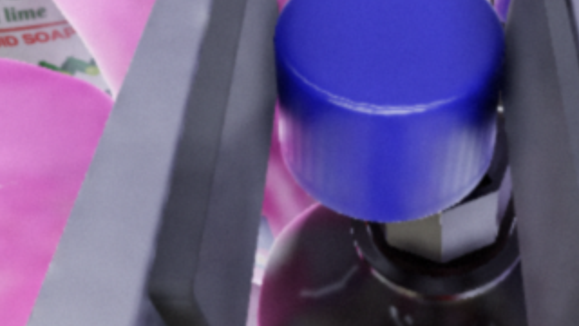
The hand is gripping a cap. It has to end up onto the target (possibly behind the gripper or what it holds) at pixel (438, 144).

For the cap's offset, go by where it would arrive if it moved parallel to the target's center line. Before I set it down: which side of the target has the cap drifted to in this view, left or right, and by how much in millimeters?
Left, 7 millimeters
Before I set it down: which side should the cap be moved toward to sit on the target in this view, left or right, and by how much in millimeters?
Right, 7 millimeters
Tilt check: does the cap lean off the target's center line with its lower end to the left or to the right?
left
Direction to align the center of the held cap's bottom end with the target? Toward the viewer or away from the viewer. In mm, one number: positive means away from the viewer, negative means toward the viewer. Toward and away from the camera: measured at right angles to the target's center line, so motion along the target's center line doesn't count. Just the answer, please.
5
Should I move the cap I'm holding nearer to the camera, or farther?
I should move it farther.
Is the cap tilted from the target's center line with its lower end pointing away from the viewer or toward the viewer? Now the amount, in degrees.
1° toward
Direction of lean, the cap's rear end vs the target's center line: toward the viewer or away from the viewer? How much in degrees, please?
1° away
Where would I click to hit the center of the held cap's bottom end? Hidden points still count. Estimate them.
(387,131)
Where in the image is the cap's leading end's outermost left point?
(280,131)
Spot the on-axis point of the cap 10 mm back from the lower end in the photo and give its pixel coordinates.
(389,79)
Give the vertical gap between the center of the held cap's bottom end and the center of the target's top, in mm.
10
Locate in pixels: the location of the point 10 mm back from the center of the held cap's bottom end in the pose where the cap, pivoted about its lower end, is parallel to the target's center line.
(382,80)
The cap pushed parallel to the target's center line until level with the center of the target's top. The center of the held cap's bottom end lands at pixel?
(392,176)
